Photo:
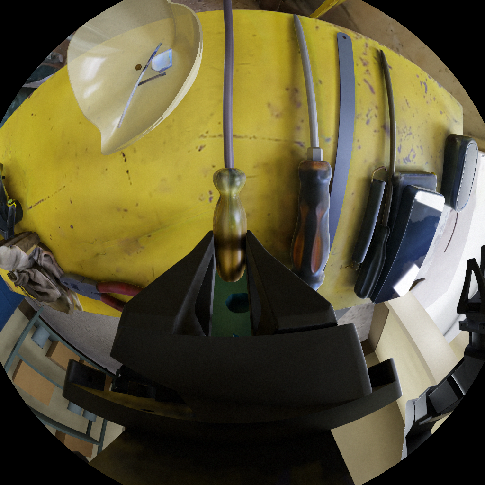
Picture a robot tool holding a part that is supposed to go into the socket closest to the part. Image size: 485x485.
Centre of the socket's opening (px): (239, 302)
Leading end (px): (231, 277)
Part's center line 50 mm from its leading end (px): (228, 206)
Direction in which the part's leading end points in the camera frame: [0.01, 0.90, 0.44]
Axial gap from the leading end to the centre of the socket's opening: 29 mm
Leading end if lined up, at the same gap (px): (238, 274)
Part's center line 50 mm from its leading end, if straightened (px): (227, 208)
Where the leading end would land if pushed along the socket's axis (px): (233, 305)
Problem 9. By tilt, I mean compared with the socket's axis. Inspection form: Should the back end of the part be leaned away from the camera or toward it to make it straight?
The back end should be leaned 4° toward the camera.
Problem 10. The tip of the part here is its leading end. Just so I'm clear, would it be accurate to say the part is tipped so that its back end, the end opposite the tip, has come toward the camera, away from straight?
No
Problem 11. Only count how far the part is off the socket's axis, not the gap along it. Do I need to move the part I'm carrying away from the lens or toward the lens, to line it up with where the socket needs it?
I need to move it away from the lens.
